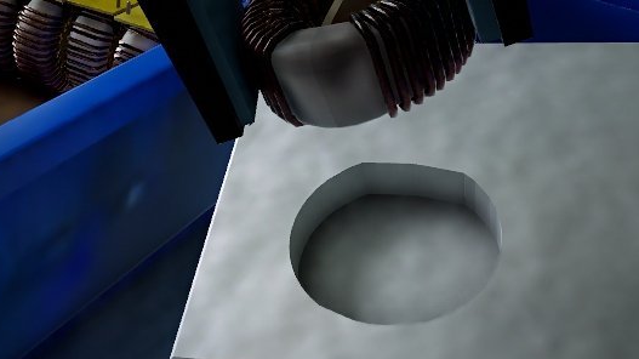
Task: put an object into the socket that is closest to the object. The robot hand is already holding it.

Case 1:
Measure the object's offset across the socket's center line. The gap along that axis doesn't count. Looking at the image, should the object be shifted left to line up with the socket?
Yes

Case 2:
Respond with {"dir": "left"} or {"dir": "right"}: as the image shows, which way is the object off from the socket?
{"dir": "right"}

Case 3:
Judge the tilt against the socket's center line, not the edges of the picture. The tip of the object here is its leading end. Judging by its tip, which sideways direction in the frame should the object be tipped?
Left

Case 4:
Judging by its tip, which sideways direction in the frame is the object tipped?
Right

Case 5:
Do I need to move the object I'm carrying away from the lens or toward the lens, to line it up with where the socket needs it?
I need to move it toward the lens.

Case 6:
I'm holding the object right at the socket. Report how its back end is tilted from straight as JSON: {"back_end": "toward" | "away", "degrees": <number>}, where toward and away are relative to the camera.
{"back_end": "away", "degrees": 12}

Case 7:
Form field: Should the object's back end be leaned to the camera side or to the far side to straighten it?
The back end should be leaned 12° to the camera side.

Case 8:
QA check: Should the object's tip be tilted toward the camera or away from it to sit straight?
The tip should be tilted 12° away from the camera.
